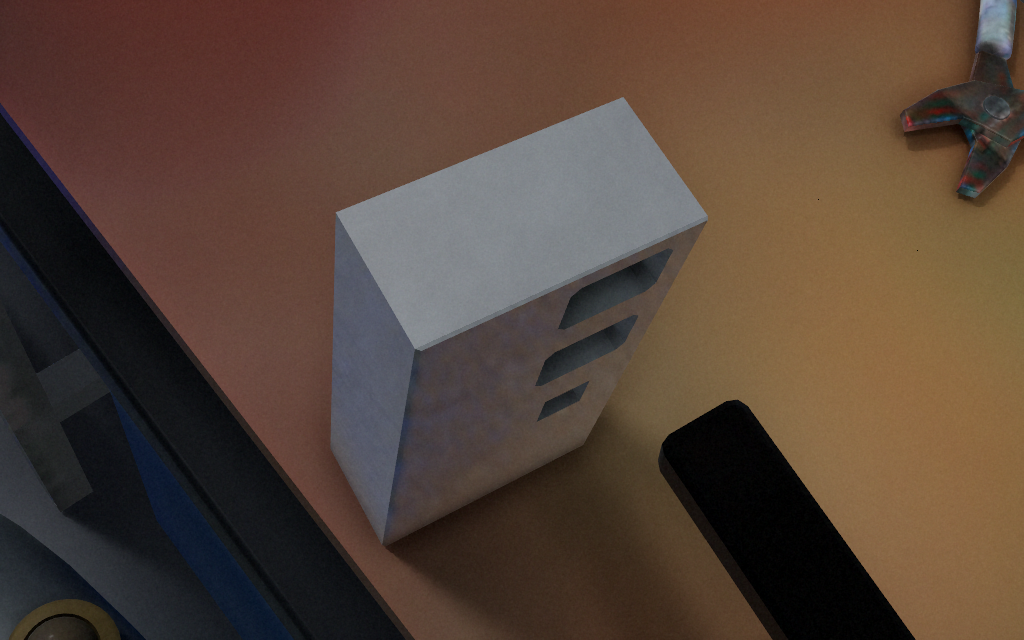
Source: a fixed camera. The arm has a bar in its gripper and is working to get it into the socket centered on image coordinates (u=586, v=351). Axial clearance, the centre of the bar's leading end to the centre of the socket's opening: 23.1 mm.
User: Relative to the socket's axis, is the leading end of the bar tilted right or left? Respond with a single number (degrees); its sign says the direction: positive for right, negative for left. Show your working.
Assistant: Leading end at x=694, y=426
30 mm back along its center line: x=804, y=585
If it were straight, that would be at x=800, y=587
The difference has a component of 4.5 px right
At about 6.5 px/mm, that's 4.5 / 6.5 = 0.7 mm
Its back end leans asin(0.7 / 30) = 1° that way, so its leading end points left
Final answer: -1

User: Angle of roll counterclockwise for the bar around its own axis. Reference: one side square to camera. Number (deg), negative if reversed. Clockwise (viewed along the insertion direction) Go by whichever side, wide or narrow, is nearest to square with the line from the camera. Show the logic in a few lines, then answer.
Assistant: Across its leading end, its midline runs from x=655, y=449 to x=733, y=404
Square to the camera, that would run from x=656, y=452 to x=733, y=400
So it's rolled about 16° clockwise
Final answer: -16

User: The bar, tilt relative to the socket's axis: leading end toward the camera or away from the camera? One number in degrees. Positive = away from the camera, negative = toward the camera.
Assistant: +3

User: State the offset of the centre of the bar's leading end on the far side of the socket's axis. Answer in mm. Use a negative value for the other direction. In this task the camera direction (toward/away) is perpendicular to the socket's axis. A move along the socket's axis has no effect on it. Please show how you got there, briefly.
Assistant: Leading end at x=694, y=426, socket at x=586, y=351
Gap along the axis ≈ 23.1 mm
Pushed straight in, it lands at x=620, y=313
Its miss has a component of 13.6 px toward the camera
Scale that way ≈ 1.61 px/mm
Offset = 13.6 / 1.61 = 8.4 mm
Final answer: -8.4

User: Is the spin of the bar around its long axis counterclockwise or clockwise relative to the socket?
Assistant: Counterclockwise

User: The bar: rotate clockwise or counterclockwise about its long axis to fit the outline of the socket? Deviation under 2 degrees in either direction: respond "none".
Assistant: Clockwise

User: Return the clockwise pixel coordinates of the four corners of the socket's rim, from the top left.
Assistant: x=547, y=356, x=641, y=311, x=622, y=346, x=533, y=389

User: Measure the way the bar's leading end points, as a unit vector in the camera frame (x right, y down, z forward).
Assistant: [-0.50, -0.78, 0.37]

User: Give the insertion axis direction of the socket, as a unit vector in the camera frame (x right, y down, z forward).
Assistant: [-0.50, -0.80, 0.32]

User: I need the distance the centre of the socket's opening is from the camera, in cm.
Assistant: 21.1 cm

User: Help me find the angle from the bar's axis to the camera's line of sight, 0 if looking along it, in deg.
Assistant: 77 degrees
